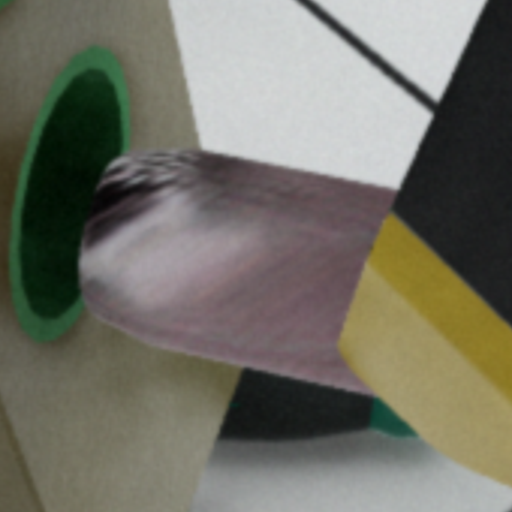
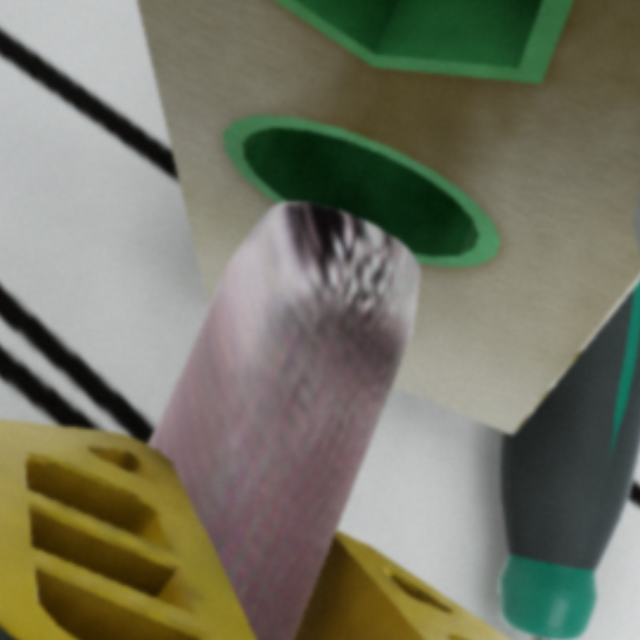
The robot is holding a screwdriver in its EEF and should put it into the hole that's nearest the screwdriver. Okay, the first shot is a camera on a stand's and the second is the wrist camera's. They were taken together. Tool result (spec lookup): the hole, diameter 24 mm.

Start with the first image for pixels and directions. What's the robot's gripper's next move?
Shift the screwdriver 2.8 mm toward the top of the picture and 4.3 mm toward the viewer. Then guide it straight in.
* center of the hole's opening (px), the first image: [73, 194]
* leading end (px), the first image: [97, 230]
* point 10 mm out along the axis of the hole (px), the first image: [172, 215]
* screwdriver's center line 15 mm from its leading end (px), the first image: [246, 261]
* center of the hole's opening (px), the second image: [358, 195]
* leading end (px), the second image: [349, 227]
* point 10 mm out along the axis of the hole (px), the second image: [318, 288]
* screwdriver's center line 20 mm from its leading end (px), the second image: [272, 415]
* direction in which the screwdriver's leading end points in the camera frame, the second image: [0.38, -0.88, 0.29]
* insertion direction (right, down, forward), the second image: [0.39, -0.86, 0.32]
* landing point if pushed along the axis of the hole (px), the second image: [355, 213]
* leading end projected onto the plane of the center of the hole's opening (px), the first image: [82, 227]
